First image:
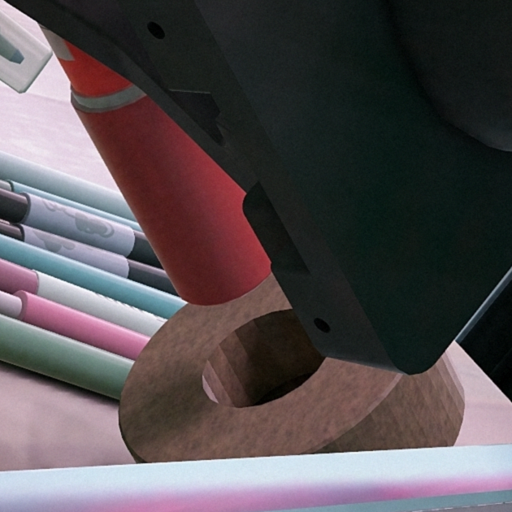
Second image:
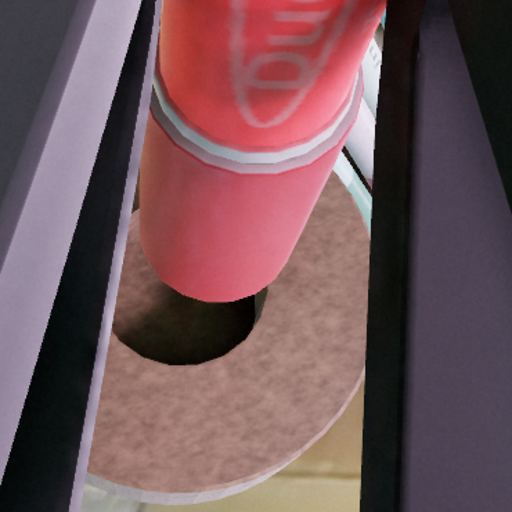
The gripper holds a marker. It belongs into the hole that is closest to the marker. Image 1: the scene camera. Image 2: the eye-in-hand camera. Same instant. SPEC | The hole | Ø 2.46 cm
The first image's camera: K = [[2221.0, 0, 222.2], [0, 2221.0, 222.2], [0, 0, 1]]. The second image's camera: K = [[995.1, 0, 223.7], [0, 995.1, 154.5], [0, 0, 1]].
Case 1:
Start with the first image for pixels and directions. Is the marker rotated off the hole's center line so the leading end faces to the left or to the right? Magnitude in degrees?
0°
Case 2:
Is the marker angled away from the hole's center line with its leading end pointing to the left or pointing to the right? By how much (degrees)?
0°
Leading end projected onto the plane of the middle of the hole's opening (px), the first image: (269, 342)
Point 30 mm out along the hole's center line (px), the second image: (193, 206)
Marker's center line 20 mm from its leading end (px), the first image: (183, 183)
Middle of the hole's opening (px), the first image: (266, 357)
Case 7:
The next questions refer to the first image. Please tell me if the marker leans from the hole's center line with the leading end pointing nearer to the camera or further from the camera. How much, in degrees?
0°
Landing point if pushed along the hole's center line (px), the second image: (207, 267)
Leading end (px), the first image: (230, 270)
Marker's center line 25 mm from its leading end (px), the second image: (234, 152)
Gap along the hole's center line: 17 mm
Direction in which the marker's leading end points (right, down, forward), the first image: [0.40, 0.74, 0.54]
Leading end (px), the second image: (216, 228)
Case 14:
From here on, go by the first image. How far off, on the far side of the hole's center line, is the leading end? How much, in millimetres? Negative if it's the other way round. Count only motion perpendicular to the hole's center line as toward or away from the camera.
4
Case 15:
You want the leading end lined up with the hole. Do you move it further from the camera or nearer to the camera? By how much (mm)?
4 mm nearer
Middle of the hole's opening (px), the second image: (181, 279)
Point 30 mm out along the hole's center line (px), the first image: (197, 230)
